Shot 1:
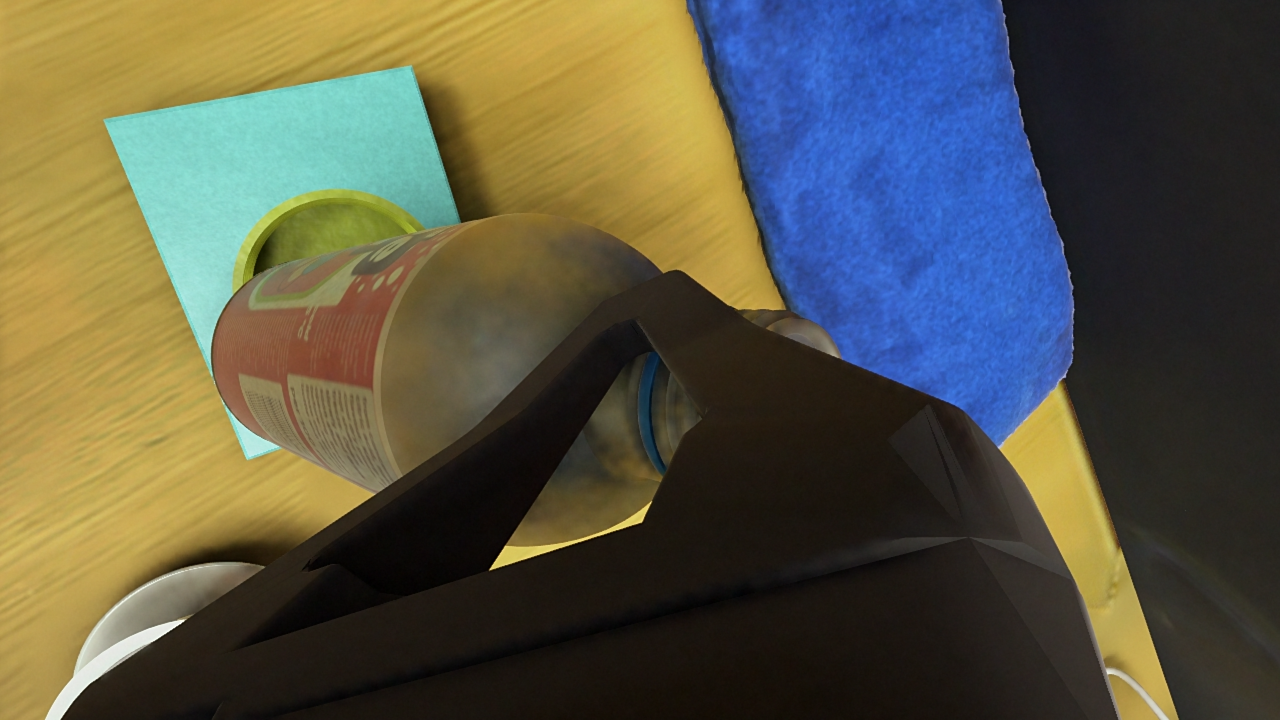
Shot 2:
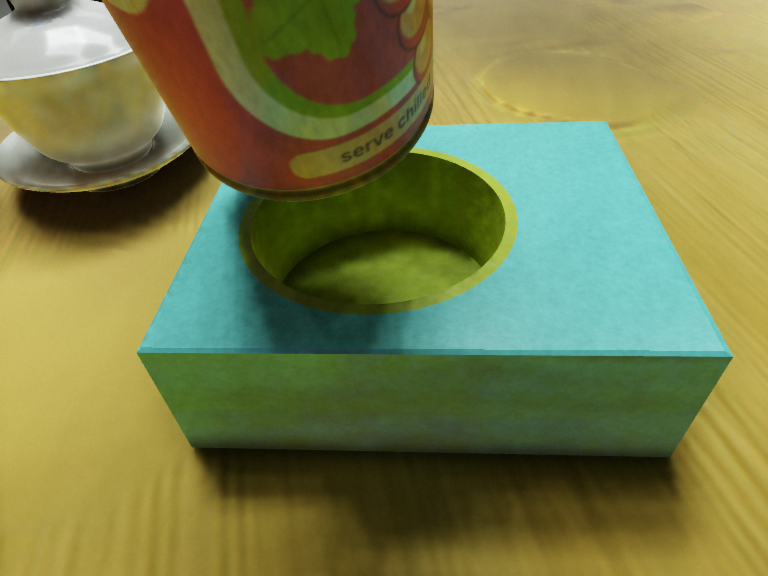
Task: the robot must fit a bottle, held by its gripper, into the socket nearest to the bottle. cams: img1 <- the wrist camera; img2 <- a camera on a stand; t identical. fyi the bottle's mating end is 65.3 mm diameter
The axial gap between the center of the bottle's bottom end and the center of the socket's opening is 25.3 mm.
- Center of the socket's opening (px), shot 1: (347, 291)
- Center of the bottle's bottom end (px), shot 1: (319, 354)
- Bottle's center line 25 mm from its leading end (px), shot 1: (345, 357)
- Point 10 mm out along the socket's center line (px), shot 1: (347, 292)
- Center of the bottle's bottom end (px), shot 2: (310, 103)
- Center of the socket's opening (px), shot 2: (377, 214)
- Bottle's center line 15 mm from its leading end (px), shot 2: (296, 55)
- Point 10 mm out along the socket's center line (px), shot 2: (374, 183)
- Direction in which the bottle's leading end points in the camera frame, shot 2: [0.10, 0.46, 0.88]
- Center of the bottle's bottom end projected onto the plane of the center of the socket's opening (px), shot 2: (323, 185)
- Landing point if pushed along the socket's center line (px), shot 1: (321, 346)

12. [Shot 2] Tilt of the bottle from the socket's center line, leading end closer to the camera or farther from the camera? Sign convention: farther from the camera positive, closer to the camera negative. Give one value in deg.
19

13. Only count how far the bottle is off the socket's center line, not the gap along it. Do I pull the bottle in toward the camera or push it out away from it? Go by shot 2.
Pull it in toward the camera, 17.9 mm.

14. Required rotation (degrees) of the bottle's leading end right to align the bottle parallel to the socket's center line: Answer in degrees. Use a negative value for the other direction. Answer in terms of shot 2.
-5

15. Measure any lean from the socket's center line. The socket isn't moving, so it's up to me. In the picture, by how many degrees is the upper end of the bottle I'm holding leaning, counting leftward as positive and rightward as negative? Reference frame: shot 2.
5°

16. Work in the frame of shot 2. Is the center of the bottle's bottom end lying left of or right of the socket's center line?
Left

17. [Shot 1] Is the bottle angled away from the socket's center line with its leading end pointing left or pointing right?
Left

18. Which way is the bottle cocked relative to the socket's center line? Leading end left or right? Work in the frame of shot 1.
Left
